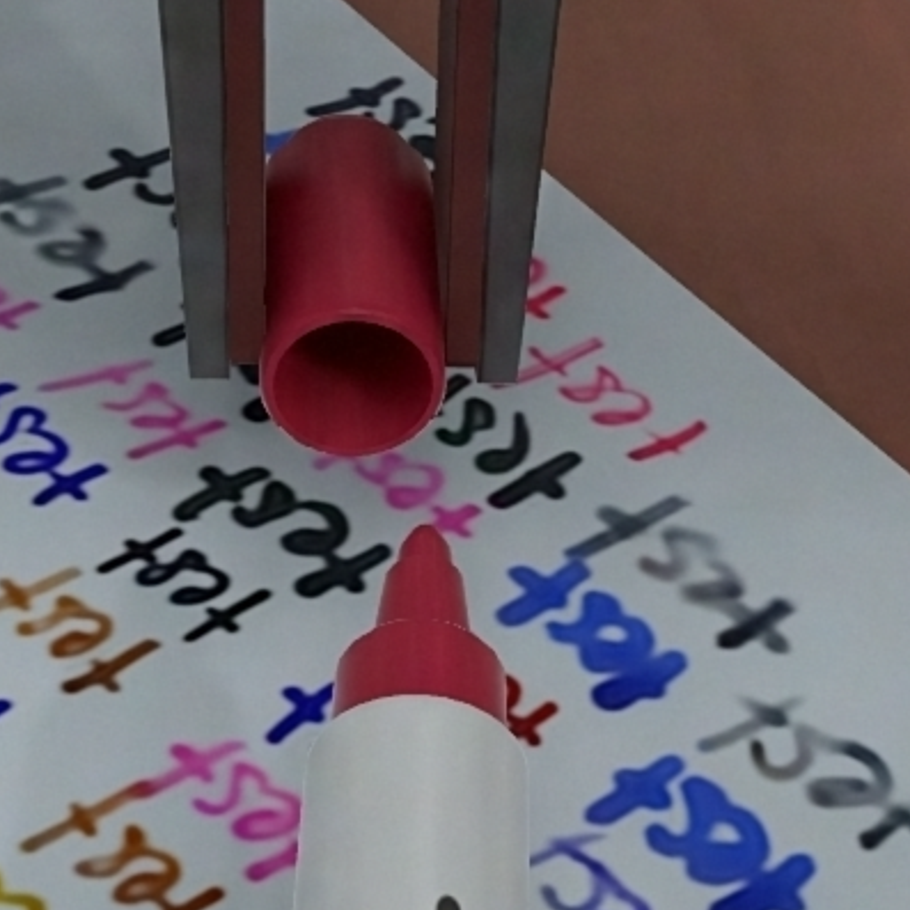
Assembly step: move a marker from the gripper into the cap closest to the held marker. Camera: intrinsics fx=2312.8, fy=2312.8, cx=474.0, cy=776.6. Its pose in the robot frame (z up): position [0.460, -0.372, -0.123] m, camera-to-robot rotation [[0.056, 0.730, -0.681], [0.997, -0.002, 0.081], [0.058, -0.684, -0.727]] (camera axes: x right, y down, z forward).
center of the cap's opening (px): [353, 386]
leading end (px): [426, 527]
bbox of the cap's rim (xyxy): [273, 321, 432, 449]
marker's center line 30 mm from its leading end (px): [416, 801]
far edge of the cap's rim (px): [356, 449]
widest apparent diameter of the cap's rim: 160 px
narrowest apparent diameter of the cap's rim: 128 px
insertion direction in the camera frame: [-0.06, -0.73, 0.68]
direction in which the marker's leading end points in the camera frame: [0.01, -0.74, 0.67]
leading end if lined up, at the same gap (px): [357, 532]
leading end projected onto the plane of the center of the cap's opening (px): [417, 382]
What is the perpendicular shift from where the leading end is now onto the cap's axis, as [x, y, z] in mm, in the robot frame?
[0.0, -5.6, -0.6]
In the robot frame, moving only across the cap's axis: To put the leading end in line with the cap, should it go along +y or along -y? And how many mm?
-y, 6 mm
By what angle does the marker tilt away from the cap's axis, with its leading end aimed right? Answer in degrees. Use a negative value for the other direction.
4
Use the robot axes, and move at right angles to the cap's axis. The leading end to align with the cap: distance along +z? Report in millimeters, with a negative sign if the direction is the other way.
-1
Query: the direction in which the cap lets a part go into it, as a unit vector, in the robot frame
[-1.00, 0.00, 0.01]
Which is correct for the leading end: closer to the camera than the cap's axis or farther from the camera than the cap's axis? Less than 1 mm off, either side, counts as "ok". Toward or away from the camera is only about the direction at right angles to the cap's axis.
ok
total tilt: 4°
